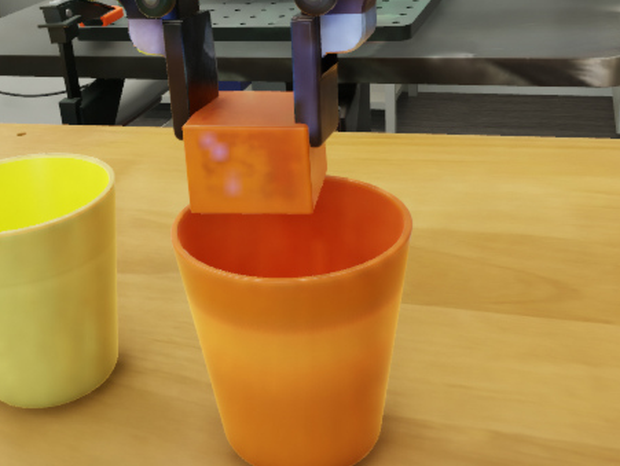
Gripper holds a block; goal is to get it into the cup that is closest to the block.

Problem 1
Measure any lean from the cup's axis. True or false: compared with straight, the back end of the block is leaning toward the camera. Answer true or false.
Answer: false
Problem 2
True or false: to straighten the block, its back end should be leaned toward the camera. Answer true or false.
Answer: true
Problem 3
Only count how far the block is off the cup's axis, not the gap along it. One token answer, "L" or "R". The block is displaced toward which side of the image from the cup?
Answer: L
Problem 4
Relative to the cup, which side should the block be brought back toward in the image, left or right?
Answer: Right
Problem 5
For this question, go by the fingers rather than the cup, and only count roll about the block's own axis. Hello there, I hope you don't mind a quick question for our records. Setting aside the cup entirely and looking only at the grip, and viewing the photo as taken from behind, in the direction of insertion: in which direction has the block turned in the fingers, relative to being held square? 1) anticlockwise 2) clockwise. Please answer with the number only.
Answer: 1
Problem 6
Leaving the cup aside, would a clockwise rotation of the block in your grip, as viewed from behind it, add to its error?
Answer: No
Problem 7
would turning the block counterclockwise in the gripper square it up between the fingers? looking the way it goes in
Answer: no
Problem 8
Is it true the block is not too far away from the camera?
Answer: Yes
